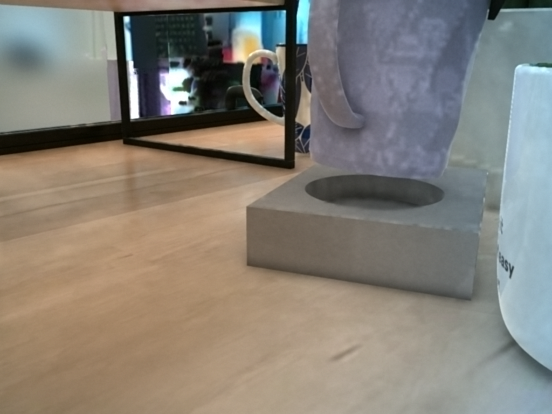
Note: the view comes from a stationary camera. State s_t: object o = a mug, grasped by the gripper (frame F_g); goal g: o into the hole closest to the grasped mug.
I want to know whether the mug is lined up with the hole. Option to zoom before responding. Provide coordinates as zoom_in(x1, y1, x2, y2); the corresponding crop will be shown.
zoom_in(240, 0, 530, 290)
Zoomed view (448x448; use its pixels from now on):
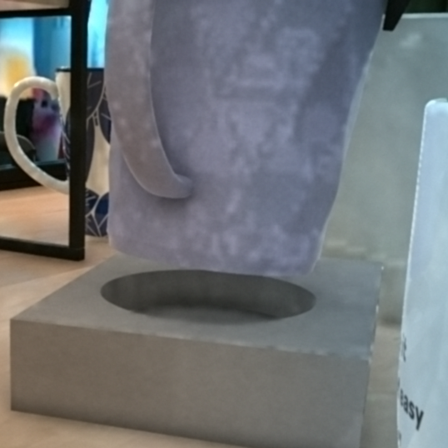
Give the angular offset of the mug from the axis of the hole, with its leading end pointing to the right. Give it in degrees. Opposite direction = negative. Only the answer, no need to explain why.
-5
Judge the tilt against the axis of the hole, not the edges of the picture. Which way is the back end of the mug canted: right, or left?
It's canted right.
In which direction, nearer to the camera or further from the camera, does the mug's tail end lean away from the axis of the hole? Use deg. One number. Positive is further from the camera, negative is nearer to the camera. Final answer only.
4
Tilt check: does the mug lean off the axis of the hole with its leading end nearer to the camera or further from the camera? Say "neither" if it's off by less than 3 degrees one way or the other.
nearer
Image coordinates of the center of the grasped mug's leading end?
(209, 255)
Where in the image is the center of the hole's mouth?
(206, 293)
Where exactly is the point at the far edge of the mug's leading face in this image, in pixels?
(209, 243)
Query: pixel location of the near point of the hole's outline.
(204, 322)
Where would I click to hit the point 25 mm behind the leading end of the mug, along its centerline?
(220, 181)
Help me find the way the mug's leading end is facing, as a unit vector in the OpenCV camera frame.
[-0.11, 0.97, 0.22]
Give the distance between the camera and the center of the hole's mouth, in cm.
29.8 cm
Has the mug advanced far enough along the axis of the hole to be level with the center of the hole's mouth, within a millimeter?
no
